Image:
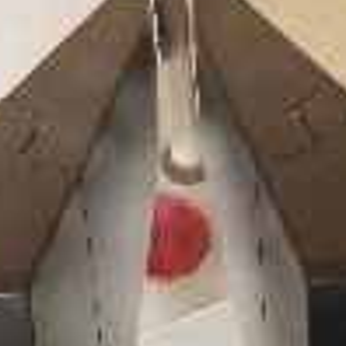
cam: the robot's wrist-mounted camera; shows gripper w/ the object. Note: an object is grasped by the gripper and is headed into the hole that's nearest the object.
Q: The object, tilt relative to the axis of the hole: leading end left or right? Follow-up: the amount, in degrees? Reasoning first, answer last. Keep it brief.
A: Leading end at x=188, y=169
20 mm back along its center line: x=176, y=63
If it were straight, that would be at x=176, y=64
The difference has a component of 0.3 px right
At about 8.72 px/mm, that's 0.3 / 8.72 = 0.0 mm
Its back end leans asin(0.0 / 20) = 0° that way
=> 0°

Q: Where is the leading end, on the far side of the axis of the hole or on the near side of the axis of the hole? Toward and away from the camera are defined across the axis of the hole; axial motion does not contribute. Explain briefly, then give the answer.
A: Leading end at x=188, y=169, hole at x=160, y=236
Gap along the axis ≈ 15.8 mm
Pushed straight in, it lands at x=197, y=244
Its miss has a component of 11.4 px to the near side
Scale that way ≈ 6.92 px/mm
Offset = 11.4 / 6.92 = 1.6 mm
=> near side
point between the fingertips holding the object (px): x=178, y=10
